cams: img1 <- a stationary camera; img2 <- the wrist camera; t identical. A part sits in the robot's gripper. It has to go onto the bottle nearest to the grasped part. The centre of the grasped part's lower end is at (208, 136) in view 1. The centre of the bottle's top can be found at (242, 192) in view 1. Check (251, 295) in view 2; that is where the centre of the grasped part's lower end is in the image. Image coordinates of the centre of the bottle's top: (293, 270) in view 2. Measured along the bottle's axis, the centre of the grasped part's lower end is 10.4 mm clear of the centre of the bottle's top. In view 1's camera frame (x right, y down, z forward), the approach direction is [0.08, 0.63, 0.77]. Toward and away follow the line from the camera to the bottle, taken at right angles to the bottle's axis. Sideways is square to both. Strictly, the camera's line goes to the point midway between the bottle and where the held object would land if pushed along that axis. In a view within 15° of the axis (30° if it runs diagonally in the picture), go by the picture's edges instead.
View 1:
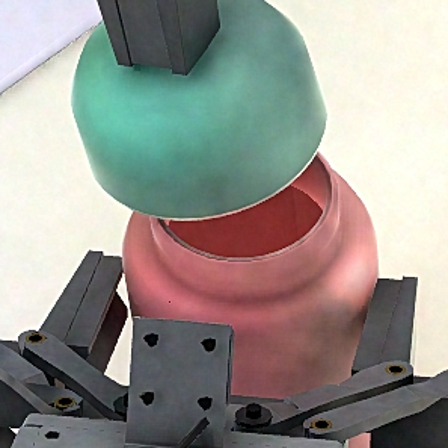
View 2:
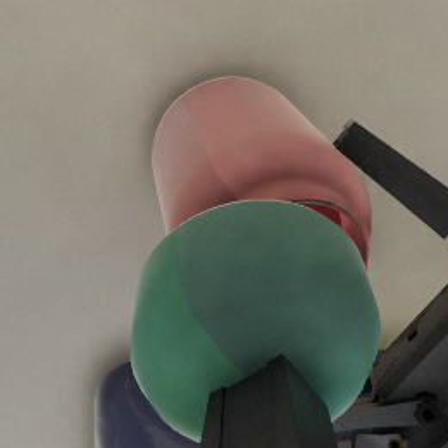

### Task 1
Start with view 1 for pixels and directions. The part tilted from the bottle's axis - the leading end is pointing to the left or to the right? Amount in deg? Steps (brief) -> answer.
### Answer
Leading end at (208, 136)
20 mm back along its center line: (192, 88)
If it were straight, that would be at (202, 90)
The difference has a component of 9.8 px to the left
At about 3.4 px/mm, that's 9.8 / 3.4 = 2.9 mm
Its rear end leans asin(2.9 / 20) = 8° that way, so its leading end points to the right
Answer: 8° right
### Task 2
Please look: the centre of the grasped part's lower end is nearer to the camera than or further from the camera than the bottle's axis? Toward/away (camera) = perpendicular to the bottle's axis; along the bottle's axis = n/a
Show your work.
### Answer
View 1: leading end at (208, 136), bottle at (242, 192)
View 2: leading end at (251, 295), bottle at (293, 270)
Let g be the gap along the axis, d the offset away from view 1's camera, and s the offset to the right in view 1
s ≈ -8.1 mm
In view 1 it looks 17.9 mm out along the axis: 0.65 g + 0.76 d = 17.9
In view 2 it looks 0.6 mm out along the axis: 0.56 g - 0.64 d - 0.52 s = 0.6
Solving: g = 10.4 mm, d = 14.7 mm
Answer: Further
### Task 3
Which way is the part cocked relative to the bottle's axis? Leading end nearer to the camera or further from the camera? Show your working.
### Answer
Leading end at (208, 136)
20 mm back along its center line: (192, 88)
If it were straight, that would be at (202, 90)
The difference has a component of 4.3 px further from the camera
At about 2.51 px/mm, that's 4.3 / 2.51 = 1.7 mm
Its rear end leans asin(1.7 / 20) = 5° that way, so its leading end points nearer to the camera
Answer: Nearer
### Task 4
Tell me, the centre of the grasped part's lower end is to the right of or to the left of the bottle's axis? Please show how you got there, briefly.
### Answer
Leading end at (208, 136), bottle at (242, 192)
Gap along the axis ≈ 10.4 mm
Pushed straight on, it lands at (211, 158)
Its miss has a component of 27.2 px to the left
Scale that way ≈ 3.34 px/mm
Offset = 27.2 / 3.34 = 8.1 mm
Answer: Left
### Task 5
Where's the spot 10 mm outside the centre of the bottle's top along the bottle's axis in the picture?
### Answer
(239, 170)
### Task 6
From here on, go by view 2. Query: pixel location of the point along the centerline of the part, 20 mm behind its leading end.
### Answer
(256, 338)
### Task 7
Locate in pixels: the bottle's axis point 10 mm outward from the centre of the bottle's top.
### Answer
(301, 285)
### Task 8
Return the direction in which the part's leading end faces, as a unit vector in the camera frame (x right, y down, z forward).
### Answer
[-0.11, -0.52, 0.85]
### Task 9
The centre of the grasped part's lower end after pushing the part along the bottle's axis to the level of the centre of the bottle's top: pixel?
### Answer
(244, 278)
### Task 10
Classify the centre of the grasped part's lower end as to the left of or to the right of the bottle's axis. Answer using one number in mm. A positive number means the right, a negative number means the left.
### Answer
-16.0
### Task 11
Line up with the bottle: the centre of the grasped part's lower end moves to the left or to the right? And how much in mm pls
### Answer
16.0 mm right
